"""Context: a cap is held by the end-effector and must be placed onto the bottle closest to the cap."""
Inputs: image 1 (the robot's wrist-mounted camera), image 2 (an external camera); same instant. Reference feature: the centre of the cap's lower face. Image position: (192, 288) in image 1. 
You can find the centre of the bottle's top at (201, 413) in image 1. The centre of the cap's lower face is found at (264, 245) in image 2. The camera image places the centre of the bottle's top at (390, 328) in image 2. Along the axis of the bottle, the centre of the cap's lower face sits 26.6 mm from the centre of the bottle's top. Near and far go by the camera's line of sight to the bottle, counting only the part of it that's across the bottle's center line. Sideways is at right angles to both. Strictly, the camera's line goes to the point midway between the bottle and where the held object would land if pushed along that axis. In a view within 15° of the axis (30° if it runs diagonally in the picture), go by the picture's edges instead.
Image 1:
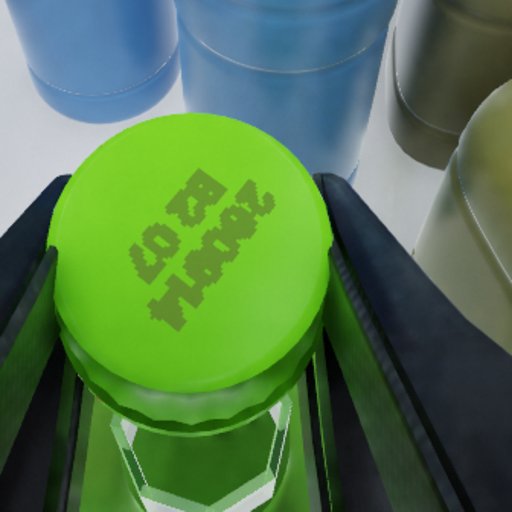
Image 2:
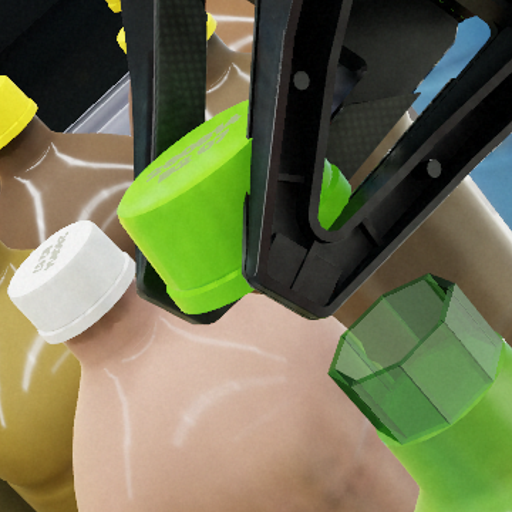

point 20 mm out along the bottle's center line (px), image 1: (195, 369)
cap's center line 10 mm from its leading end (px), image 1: (191, 261)
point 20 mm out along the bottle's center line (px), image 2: (317, 241)
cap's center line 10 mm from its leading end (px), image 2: (226, 194)
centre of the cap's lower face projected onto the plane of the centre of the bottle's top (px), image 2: (366, 362)
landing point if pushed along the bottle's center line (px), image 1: (200, 358)

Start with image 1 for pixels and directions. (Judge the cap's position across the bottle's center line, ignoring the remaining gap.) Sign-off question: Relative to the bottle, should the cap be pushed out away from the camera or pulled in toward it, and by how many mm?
In toward the camera, 7.5 mm

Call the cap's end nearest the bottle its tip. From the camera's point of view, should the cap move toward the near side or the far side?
Toward the near side.

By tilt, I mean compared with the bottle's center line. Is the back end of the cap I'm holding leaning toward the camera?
Yes.

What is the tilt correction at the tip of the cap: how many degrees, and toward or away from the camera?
5° toward the camera

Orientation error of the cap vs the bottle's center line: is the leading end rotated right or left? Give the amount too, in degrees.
1° left

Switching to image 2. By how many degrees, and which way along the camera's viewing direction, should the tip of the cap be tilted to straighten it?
4° away from the camera

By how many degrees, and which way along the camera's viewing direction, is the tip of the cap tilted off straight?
4° toward the camera
